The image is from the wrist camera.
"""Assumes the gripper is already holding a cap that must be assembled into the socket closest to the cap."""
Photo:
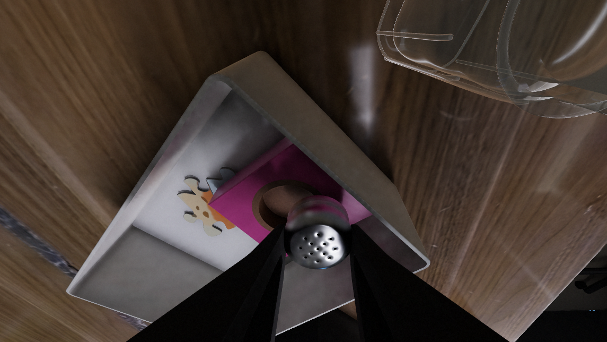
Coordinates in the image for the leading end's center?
[317, 221]
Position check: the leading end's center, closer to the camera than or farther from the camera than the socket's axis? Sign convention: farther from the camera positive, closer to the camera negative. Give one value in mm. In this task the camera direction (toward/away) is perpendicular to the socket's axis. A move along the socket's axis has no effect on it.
-4.0
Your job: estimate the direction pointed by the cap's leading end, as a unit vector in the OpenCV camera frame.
[0.02, -0.45, 0.89]
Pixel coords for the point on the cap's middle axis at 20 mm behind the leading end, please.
[318, 247]
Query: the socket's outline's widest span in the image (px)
63 px
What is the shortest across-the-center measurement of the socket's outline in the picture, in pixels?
47 px
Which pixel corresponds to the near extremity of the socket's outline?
[290, 185]
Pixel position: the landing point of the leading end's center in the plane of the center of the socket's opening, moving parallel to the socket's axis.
[317, 207]
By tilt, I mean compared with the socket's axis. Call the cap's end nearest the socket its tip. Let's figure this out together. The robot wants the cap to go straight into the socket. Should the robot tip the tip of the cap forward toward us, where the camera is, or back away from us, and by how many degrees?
Forward toward us, 9 degrees.
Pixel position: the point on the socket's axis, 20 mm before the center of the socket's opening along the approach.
[286, 236]
